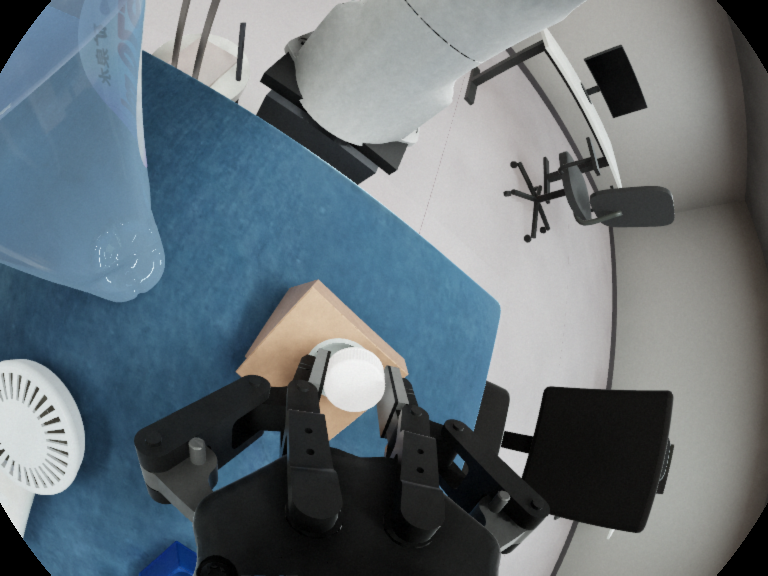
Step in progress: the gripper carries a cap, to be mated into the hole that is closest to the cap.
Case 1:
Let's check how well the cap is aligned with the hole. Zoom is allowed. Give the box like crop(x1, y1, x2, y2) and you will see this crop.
crop(280, 270, 440, 430)
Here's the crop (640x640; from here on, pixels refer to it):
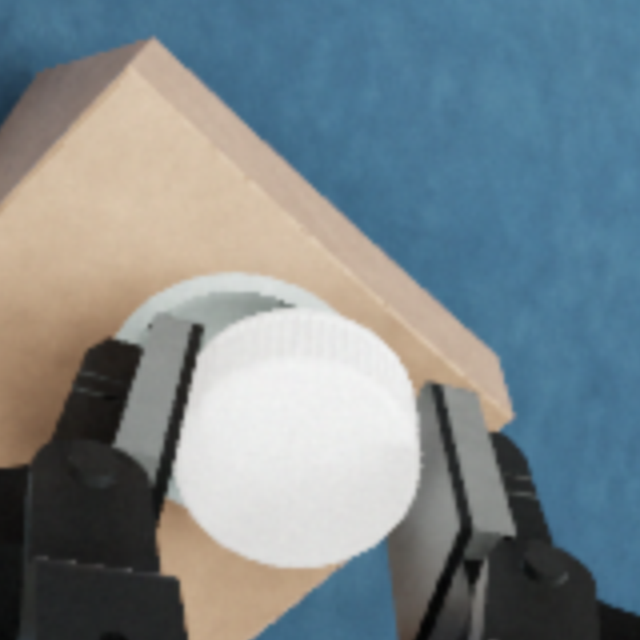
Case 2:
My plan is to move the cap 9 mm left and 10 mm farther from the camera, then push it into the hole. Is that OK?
Yes. It's already straight, so go ahead.
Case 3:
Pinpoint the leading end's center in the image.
(297, 416)
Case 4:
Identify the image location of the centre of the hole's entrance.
(239, 403)
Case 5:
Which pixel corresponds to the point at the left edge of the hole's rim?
(120, 385)
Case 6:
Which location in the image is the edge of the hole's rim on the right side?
(359, 418)
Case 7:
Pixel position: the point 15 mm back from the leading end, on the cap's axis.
(296, 470)
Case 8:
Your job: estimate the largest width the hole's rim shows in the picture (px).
241 px
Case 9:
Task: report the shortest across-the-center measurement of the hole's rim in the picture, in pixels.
210 px
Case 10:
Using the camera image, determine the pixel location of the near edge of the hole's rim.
(252, 293)
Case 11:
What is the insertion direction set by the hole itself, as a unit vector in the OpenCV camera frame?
[-0.06, -0.20, 0.98]
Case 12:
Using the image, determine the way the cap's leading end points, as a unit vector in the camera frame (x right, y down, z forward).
[-0.08, -0.19, 0.98]
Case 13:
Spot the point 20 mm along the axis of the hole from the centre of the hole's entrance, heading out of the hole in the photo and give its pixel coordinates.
(228, 467)
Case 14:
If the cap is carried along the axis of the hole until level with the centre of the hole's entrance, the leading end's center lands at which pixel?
(302, 354)
